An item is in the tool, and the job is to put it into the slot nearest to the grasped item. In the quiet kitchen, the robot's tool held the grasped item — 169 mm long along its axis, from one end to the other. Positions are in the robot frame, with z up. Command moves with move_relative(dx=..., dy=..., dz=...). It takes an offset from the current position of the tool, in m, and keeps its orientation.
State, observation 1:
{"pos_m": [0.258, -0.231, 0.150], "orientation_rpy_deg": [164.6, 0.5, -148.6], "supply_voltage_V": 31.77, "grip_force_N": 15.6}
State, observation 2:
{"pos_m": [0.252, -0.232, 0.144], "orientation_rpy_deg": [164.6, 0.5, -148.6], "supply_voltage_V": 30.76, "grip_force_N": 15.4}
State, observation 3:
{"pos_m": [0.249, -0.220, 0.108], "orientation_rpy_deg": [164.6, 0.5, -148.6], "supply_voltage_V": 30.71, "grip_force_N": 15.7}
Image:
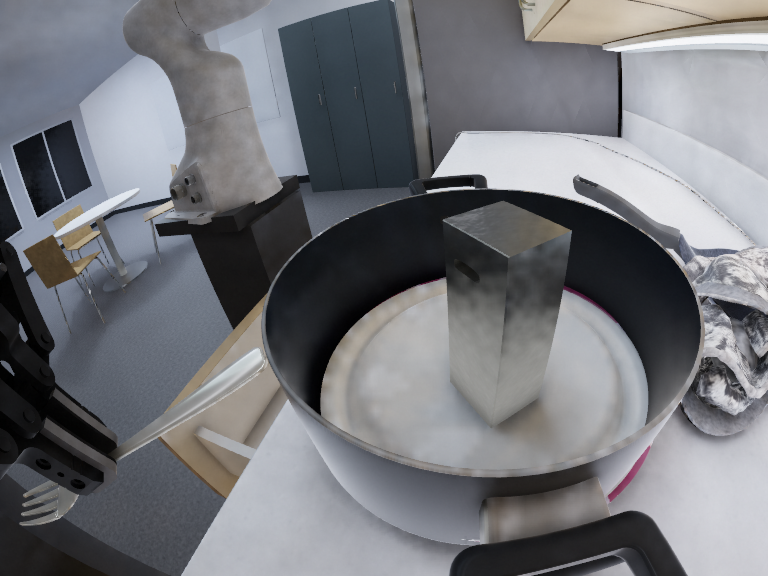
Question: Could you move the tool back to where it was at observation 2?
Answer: move_relative(dx=0.003, dy=-0.012, dz=0.036)
